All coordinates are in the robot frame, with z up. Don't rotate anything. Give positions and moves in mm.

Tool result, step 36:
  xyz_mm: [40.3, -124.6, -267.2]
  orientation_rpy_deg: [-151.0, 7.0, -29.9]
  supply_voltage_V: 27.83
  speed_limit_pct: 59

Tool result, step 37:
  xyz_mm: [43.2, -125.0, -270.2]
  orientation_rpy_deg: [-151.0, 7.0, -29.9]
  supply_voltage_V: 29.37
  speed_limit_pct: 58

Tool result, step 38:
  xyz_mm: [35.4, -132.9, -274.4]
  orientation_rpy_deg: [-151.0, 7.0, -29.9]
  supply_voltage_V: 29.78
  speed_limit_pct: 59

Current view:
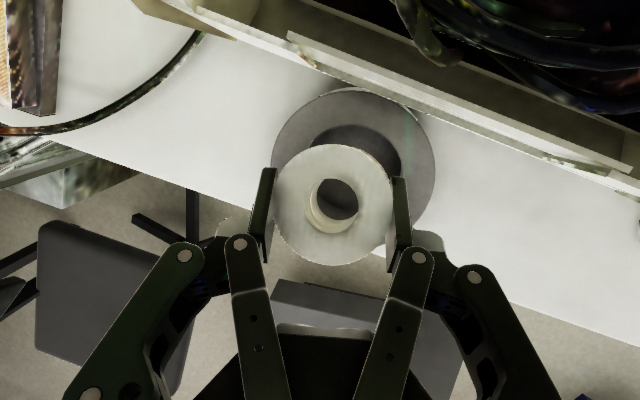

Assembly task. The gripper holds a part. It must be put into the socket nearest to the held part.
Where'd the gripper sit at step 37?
[43.2, -125.0, -270.2]
